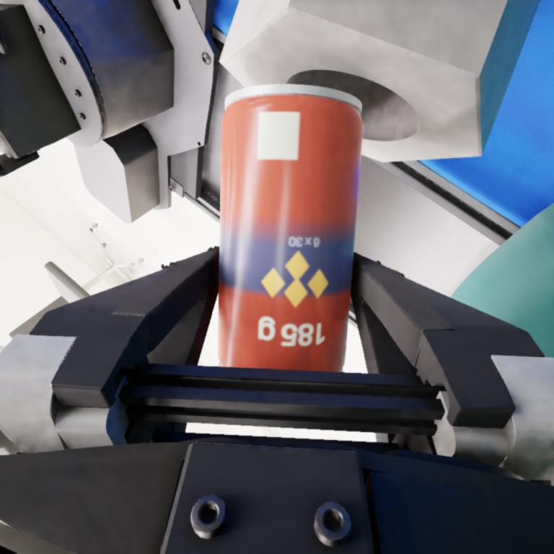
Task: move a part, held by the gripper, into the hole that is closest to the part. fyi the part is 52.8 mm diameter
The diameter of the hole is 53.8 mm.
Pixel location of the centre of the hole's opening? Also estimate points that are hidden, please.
(350, 110)
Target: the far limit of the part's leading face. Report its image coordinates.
(290, 121)
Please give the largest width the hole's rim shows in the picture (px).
140
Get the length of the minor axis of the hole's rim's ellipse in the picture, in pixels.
59
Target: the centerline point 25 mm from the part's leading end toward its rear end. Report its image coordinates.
(289, 174)
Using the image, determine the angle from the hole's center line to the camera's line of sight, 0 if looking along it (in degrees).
68
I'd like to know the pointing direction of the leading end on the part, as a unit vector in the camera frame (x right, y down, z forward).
[0.04, -0.98, -0.17]
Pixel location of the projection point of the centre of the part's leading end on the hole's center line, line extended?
(343, 130)
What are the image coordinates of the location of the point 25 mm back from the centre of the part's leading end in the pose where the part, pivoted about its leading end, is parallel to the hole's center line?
(270, 169)
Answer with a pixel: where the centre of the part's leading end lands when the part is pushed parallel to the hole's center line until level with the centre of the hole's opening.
(300, 85)
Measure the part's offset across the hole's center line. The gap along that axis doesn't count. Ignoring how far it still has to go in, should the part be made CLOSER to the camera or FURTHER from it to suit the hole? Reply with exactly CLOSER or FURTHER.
FURTHER
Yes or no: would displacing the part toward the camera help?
No
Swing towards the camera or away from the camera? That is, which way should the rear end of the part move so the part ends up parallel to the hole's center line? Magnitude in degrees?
7° towards
